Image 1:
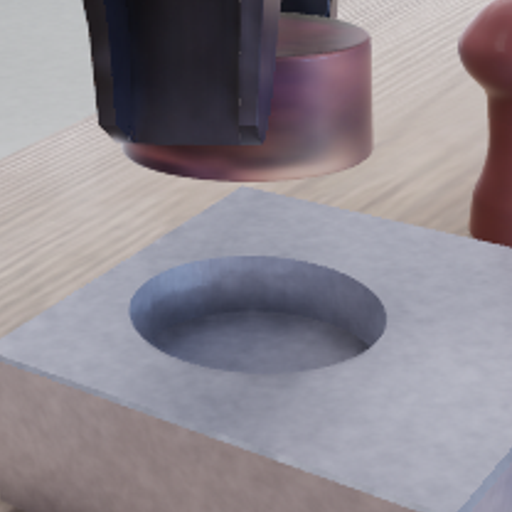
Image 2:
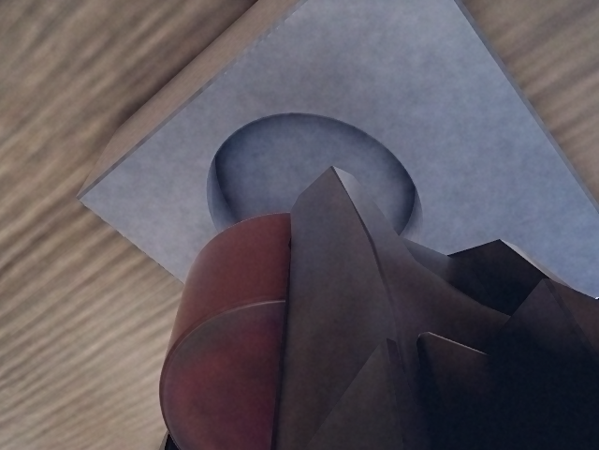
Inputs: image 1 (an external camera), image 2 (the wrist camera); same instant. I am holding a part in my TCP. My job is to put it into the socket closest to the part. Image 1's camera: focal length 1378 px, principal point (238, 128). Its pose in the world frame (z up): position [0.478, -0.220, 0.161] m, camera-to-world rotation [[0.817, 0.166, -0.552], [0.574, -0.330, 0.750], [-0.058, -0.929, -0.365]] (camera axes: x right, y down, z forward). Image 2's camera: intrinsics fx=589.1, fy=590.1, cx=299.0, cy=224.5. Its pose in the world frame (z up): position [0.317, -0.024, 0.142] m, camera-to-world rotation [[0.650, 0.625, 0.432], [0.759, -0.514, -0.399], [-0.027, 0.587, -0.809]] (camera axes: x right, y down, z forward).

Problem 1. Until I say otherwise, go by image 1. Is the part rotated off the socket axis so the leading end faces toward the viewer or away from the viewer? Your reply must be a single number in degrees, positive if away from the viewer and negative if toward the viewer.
-6
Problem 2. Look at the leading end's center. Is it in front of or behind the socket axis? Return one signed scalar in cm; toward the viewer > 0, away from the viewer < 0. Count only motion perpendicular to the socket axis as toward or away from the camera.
-0.02
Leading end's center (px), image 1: (245, 149)
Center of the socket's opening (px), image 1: (255, 310)
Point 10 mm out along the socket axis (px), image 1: (252, 253)
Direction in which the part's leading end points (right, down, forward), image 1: [0.03, 0.96, 0.27]
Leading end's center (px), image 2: (314, 325)
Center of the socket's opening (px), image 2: (316, 216)
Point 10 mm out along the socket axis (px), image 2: (315, 250)
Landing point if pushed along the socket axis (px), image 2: (315, 215)
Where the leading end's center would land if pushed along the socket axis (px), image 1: (255, 309)
